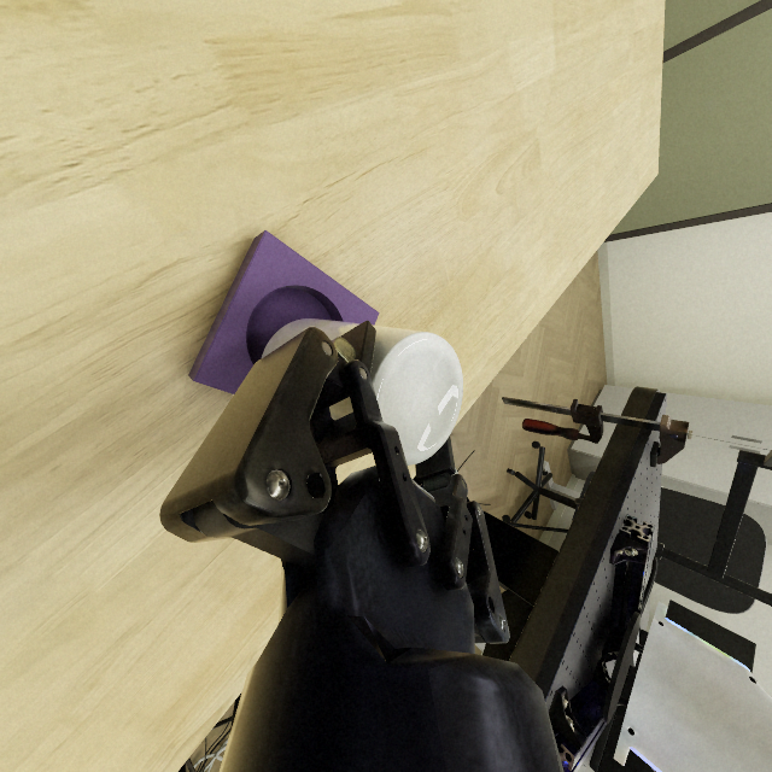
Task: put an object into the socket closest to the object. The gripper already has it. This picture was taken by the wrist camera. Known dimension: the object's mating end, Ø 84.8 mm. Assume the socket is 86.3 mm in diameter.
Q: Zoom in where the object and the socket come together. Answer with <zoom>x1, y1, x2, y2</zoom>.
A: <zoom>200, 210, 530, 540</zoom>
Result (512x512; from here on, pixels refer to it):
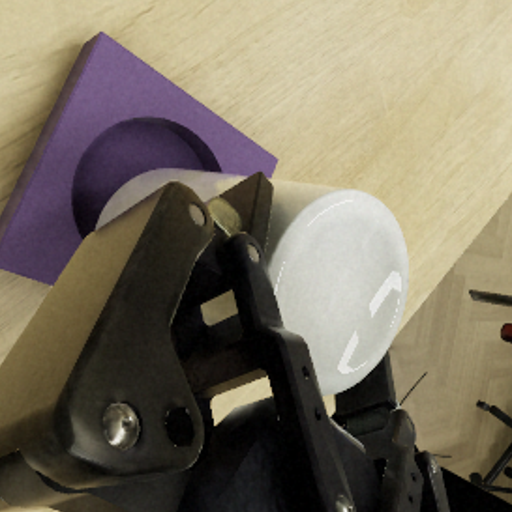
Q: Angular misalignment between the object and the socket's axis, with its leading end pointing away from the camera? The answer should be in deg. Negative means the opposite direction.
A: 0
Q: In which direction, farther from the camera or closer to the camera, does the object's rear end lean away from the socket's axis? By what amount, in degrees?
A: 0°
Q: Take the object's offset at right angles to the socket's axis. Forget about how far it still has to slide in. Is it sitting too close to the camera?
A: No
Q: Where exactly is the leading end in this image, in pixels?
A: (173, 248)
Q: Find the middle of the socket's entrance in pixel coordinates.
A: (157, 201)
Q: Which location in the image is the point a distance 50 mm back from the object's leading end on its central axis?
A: (222, 262)
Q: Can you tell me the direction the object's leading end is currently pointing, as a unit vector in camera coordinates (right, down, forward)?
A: [-0.64, -0.16, 0.75]
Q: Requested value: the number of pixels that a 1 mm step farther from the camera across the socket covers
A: 1.8
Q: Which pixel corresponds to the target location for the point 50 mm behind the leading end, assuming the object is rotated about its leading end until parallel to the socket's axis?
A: (221, 262)
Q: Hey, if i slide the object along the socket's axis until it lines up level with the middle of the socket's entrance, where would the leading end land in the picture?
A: (166, 247)
